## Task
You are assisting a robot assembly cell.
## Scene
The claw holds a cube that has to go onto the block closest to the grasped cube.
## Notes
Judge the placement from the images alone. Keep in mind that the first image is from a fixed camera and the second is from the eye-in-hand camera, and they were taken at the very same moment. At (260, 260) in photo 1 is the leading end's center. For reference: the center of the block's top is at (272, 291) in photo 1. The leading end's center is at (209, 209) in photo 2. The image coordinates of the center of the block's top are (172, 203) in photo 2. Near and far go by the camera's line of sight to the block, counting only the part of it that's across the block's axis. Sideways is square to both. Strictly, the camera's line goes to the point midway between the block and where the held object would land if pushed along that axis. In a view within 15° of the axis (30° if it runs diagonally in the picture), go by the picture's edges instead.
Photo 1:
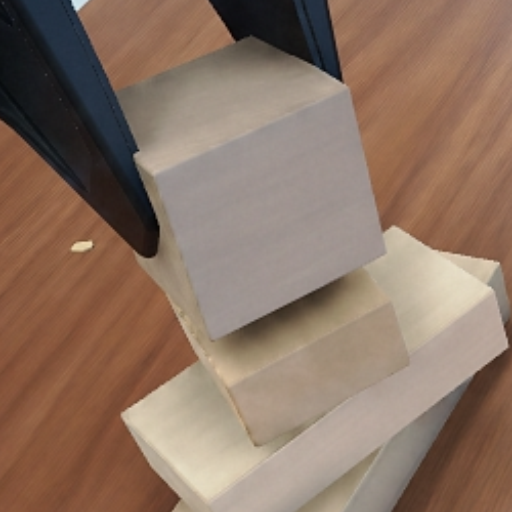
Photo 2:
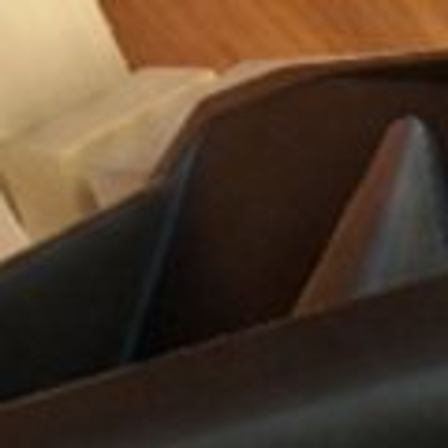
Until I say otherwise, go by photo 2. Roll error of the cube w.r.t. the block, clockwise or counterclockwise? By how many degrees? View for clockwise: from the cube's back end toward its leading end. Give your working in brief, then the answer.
Across its leading end, its midline runs from (165, 108) to (249, 299)
Matched to the block, that would run from (174, 104) to (242, 305)
So it's rolled about 5° counterclockwise
Final answer: Counterclockwise, 5 degrees

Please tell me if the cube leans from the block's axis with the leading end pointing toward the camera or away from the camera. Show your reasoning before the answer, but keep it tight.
If it were straight, the cube would be seen about 46° from end-on
It's seen about 39° from end-on
Its back end leans 46 - 39 = 7° toward the camera, so its leading end points away from the camera
Final answer: Away

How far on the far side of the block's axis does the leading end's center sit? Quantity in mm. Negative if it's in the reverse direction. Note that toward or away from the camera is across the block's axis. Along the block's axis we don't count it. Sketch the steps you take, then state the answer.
Photo 2: leading end at (209, 209), block at (172, 203)
Photo 1: leading end at (260, 260), block at (272, 291)
Let g be the gap along the axis, d the offset away from photo 2's camera, and s the offset downward in photo 2
s ≈ -0.2 mm
In photo 2 it looks 5.0 mm out along the axis: 0.69 g + 0.72 d = 5.0
In photo 1 it looks 5.2 mm out along the axis: 0.78 g - 0.57 d + 0.28 s = 5.2
Solving: g = 6.9 mm, d = 0.3 mm
Final answer: 0.3

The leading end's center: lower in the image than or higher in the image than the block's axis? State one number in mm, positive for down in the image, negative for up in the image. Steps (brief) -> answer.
Leading end at (209, 209), block at (172, 203)
Gap along the axis ≈ 6.9 mm
Pushed straight on, it lands at (174, 202)
Its miss has a component of 1.7 px up in the image
Scale that way ≈ 7.25 px/mm
Offset = 1.7 / 7.25 = 0.2 mm
Final answer: -0.2

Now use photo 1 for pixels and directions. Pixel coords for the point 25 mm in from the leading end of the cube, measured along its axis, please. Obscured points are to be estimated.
(214, 115)

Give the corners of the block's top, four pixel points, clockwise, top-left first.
(160, 285), (314, 207), (393, 298), (225, 387)

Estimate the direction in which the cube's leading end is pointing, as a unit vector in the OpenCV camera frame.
[0.16, 0.77, 0.62]

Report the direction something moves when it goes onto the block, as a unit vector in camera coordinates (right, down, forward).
[0.18, 0.68, 0.71]

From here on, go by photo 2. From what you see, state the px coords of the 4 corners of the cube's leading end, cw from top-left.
(77, 166), (242, 58), (314, 242), (175, 364)

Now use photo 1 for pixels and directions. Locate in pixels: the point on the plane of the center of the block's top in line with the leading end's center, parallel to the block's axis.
(273, 292)
